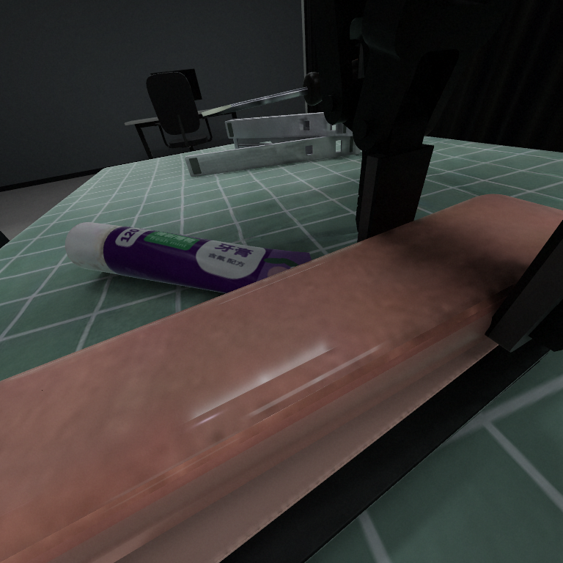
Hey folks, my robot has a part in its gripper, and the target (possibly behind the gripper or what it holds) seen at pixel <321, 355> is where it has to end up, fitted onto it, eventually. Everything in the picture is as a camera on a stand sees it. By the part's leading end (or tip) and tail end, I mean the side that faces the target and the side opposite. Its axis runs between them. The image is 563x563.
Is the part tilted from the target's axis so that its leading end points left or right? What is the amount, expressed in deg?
0.8 deg right
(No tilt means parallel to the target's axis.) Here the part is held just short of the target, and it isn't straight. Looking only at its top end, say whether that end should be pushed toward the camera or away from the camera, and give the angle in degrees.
Away from the camera, 1.6°
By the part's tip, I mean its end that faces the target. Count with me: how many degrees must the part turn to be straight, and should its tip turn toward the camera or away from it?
1.6 degrees, toward the camera.
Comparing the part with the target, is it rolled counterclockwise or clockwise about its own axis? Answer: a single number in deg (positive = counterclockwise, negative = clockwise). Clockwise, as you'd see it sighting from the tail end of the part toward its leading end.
-4.1
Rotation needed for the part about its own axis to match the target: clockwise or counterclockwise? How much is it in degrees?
4.1 deg counterclockwise
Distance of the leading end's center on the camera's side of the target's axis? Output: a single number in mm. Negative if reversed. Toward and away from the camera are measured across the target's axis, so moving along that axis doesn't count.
-2.8
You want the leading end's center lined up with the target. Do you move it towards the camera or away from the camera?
towards
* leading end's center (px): (323,338)
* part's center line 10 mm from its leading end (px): (323,318)
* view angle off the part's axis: 35.4 deg
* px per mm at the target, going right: 3.2
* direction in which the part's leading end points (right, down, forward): [0.13, 0.75, 0.64]
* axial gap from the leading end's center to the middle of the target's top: 4.9 mm
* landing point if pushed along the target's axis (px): (323,348)
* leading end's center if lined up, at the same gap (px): (321,346)
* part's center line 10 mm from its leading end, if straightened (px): (323,317)
